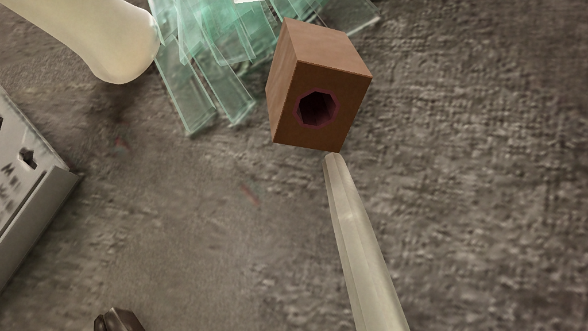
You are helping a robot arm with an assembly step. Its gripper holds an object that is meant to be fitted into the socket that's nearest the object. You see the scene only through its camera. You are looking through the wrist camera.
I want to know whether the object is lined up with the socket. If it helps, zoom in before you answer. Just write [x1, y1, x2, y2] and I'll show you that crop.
[250, 50, 450, 250]
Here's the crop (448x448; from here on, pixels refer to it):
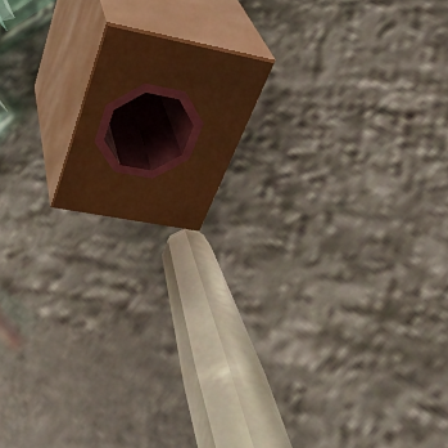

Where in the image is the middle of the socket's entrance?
[148, 132]

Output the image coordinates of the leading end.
[184, 244]

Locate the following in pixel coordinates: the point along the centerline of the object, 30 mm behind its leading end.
[229, 396]

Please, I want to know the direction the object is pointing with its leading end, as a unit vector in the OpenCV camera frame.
[-0.10, -0.63, 0.77]

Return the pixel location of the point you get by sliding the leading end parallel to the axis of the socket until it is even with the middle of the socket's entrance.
[152, 145]

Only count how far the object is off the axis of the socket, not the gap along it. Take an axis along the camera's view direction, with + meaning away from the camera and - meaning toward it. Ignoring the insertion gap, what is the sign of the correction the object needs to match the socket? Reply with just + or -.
-

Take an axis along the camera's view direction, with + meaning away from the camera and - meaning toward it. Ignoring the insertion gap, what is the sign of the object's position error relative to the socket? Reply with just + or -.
+

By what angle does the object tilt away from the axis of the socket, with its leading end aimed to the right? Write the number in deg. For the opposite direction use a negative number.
1

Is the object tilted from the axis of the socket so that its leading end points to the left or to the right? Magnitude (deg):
Right, 1°
